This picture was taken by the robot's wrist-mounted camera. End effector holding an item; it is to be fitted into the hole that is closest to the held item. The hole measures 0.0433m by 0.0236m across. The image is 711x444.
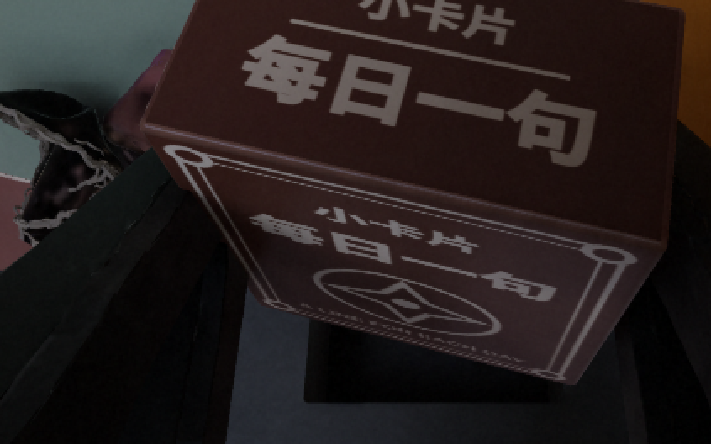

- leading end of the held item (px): (431, 262)
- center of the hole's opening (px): (433, 326)
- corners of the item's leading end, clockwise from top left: (307, 154), (597, 220), (575, 388), (257, 305)
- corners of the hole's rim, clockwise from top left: (315, 257), (553, 256), (565, 402), (302, 402)
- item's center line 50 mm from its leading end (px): (423, 91)
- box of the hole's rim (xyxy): [302, 256, 565, 402]
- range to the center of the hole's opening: 17.2 cm
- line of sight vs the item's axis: 15 degrees
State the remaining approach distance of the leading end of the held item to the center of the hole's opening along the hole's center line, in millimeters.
Can't tell exactly from nearly end-on: roughly 37 to 55 mm. A look from the side would settle it.
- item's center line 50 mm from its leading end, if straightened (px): (416, 72)
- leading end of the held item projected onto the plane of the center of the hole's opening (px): (438, 354)
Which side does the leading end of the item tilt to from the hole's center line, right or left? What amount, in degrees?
left, 1 degree
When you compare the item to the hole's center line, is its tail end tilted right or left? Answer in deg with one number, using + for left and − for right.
-1
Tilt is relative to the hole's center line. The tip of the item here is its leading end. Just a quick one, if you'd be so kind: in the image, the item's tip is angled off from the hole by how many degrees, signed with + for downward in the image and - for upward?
-2°
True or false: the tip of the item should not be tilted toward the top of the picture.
True
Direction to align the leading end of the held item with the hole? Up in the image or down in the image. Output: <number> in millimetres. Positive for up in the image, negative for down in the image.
4.5
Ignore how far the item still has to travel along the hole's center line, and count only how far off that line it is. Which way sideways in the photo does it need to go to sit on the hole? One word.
left
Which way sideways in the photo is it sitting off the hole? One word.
right
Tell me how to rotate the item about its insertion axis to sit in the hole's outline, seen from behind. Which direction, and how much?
Counterclockwise, 13 degrees
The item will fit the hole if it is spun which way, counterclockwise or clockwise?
counterclockwise
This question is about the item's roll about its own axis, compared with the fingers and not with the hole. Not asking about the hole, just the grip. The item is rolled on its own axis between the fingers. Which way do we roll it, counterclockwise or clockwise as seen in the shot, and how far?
Counterclockwise, 14°
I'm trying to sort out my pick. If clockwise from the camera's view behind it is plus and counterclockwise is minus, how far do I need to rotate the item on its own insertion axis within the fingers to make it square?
-14°
